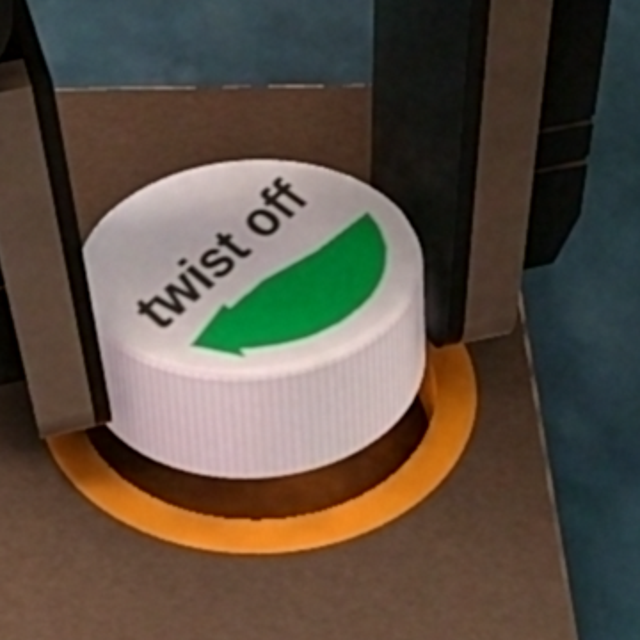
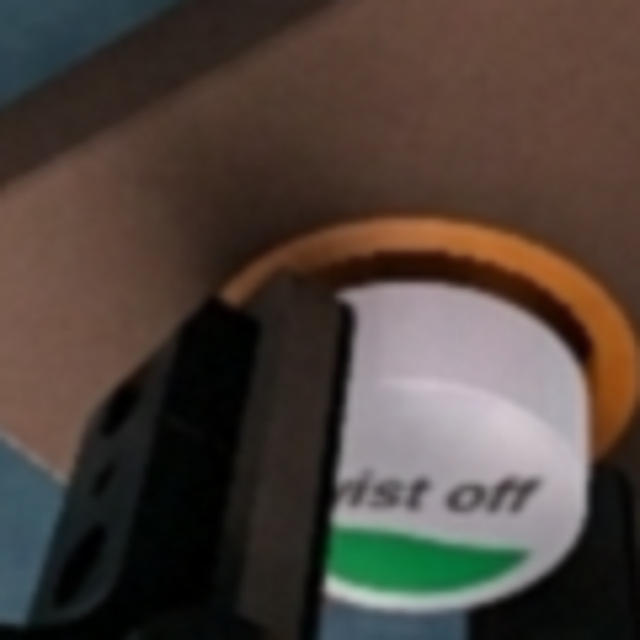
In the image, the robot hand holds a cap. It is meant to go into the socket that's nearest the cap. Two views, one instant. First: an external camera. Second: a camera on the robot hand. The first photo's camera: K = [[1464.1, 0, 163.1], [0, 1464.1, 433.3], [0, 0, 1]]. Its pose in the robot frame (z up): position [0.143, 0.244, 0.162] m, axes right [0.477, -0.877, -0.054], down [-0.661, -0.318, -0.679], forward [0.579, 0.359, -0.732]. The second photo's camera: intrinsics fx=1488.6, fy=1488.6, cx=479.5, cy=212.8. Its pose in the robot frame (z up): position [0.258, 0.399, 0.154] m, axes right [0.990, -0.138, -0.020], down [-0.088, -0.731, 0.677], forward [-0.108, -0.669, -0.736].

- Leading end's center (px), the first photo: (253, 356)
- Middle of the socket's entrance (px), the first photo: (255, 381)
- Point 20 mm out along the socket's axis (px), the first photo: (253, 224)
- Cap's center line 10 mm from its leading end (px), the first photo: (248, 276)
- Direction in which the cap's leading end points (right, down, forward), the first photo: [0.09, 0.71, 0.70]
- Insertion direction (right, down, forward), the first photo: [0.05, 0.68, 0.73]
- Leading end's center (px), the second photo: (416, 407)
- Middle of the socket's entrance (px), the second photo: (419, 380)
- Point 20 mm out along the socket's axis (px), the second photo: (408, 552)
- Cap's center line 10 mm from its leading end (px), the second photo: (412, 488)
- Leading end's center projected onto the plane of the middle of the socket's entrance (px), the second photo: (418, 380)
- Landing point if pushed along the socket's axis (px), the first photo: (253, 381)
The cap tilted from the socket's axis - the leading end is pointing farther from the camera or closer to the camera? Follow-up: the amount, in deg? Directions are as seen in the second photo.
Farther, 3 deg
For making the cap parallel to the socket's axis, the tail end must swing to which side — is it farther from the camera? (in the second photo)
Yes
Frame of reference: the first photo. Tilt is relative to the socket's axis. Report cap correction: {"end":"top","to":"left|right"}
{"end":"top","to":"right"}
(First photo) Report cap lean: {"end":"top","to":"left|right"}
{"end":"top","to":"left"}
